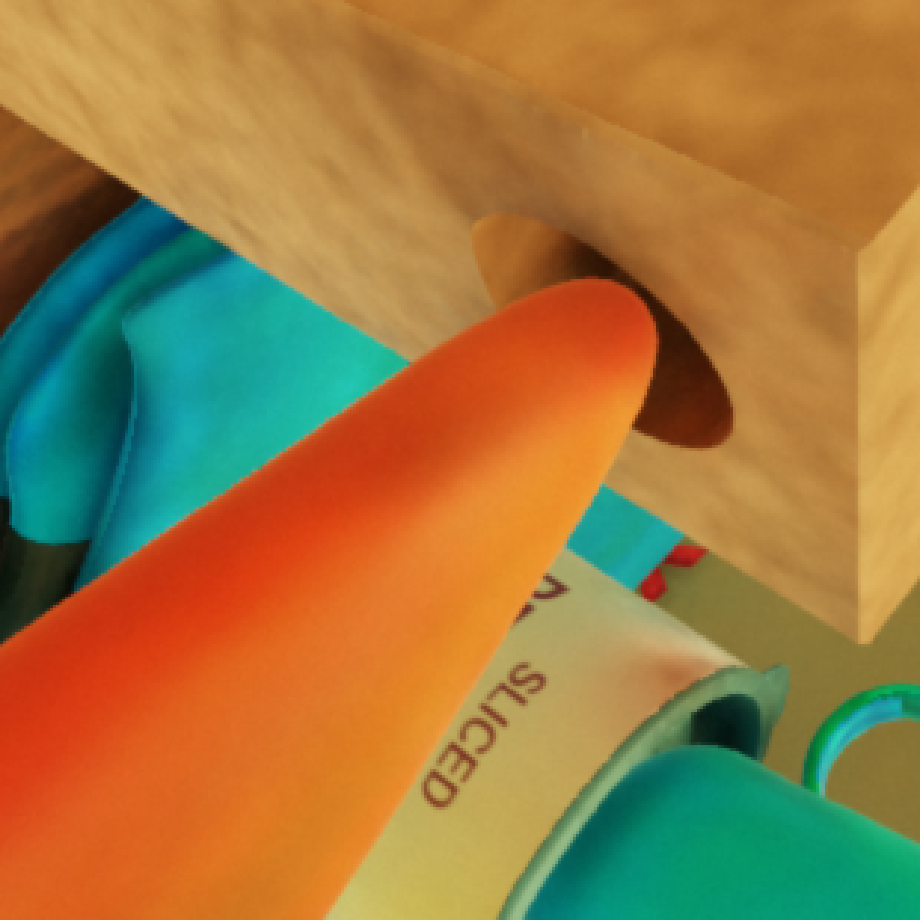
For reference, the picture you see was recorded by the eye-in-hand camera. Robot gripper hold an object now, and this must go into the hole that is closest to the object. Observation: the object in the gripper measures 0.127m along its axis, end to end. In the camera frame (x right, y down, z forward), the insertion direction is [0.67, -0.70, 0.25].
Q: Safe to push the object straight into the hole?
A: Not yet. Tilt the object's back end 3 degrees right, pivoting on its leading end. Shift the object 7.5 mm to the far side. Then guide it straight in.
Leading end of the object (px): [634, 298]
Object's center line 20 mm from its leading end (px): [372, 562]
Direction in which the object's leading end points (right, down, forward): [0.71, -0.67, 0.24]
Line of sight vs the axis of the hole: 68 degrees

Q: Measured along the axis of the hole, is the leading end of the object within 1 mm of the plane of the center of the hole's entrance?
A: Yes
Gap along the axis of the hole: 0.0 mm
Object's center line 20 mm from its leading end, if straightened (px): [387, 576]
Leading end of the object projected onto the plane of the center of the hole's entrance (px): [634, 298]
